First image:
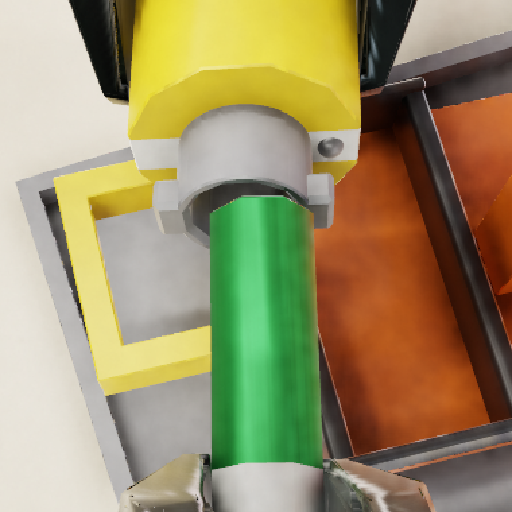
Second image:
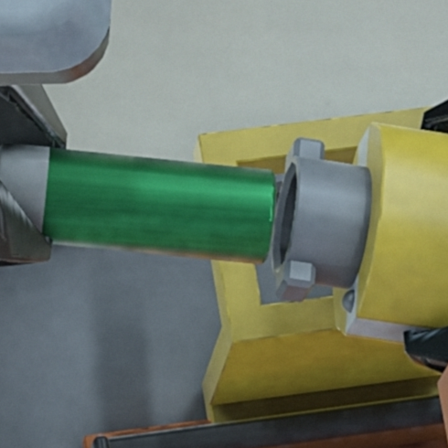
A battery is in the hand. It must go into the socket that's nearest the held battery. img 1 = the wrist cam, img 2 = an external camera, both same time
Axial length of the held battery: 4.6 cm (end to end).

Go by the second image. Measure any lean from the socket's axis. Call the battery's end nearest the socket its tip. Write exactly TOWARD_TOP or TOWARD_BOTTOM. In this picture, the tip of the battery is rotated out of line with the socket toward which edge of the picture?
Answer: TOWARD_TOP
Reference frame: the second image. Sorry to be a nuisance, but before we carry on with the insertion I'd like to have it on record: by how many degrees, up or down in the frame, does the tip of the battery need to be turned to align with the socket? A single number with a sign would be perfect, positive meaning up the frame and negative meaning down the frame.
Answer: -3°
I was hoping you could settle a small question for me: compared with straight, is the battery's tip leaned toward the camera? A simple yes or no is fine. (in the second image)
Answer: Yes
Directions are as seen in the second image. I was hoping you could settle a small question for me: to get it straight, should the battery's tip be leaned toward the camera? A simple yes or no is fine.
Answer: No
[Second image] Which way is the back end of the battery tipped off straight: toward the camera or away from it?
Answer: The back end is tipped away from the camera.
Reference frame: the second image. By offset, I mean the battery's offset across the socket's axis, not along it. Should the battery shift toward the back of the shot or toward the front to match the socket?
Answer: Toward the back
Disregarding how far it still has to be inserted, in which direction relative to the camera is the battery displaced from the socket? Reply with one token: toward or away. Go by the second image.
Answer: toward
